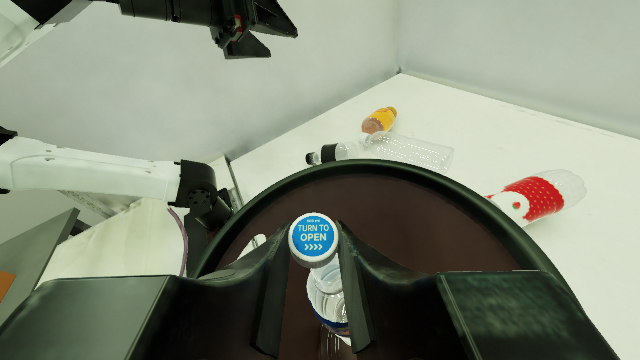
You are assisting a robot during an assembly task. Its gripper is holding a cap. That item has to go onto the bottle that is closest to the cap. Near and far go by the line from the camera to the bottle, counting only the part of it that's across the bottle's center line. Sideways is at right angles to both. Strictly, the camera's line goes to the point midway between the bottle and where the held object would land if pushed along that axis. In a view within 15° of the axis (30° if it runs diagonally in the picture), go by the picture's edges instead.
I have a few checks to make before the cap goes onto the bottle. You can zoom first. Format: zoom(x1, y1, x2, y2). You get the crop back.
zoom(270, 210, 370, 310)
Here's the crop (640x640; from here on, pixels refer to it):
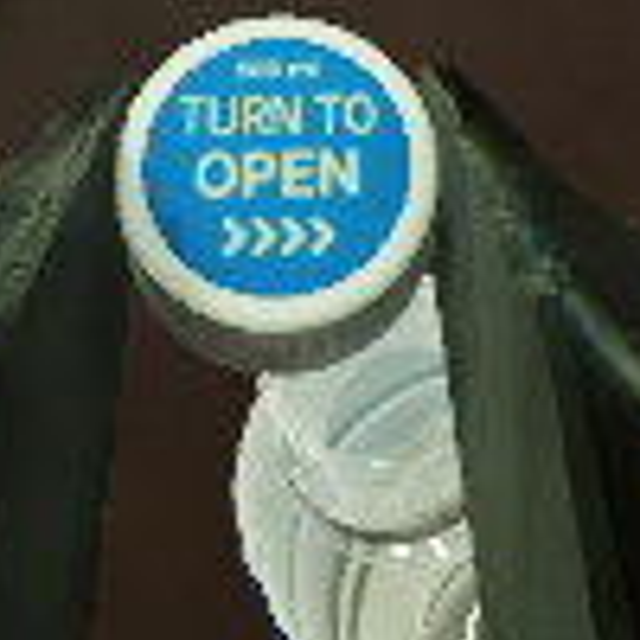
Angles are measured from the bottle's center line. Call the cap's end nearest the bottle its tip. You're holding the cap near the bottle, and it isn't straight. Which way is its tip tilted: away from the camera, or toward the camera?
away
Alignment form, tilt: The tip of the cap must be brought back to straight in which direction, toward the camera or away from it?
The tip must be brought back 15° toward the camera.
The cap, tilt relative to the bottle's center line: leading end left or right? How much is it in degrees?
8 degrees left
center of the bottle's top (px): (361, 355)
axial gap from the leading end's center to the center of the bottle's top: 32.7 mm
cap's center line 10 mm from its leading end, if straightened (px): (252, 165)
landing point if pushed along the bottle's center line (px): (356, 343)
